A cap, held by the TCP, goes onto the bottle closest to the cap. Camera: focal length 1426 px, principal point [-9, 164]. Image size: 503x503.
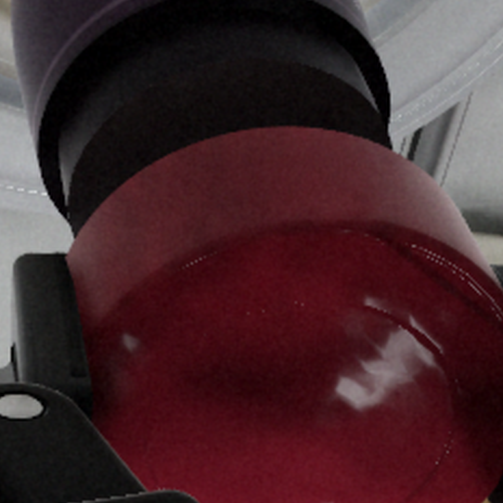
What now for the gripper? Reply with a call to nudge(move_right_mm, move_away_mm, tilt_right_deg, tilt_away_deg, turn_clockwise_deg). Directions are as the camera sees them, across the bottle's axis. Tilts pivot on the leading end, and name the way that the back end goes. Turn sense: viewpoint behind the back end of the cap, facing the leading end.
nudge(0.3, -0.2, 0, 10, 0)

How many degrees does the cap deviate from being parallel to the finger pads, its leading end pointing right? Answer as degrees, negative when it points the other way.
-1
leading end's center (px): [263, 310]
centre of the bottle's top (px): [230, 193]
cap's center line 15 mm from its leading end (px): [288, 392]
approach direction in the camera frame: [-0.07, -0.63, 0.77]
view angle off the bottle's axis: 42°
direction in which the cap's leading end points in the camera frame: [-0.01, -0.50, 0.87]
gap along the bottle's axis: 21 mm
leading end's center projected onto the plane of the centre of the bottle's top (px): [228, 195]
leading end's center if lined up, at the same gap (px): [266, 309]
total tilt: 10°
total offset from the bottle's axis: 0 mm
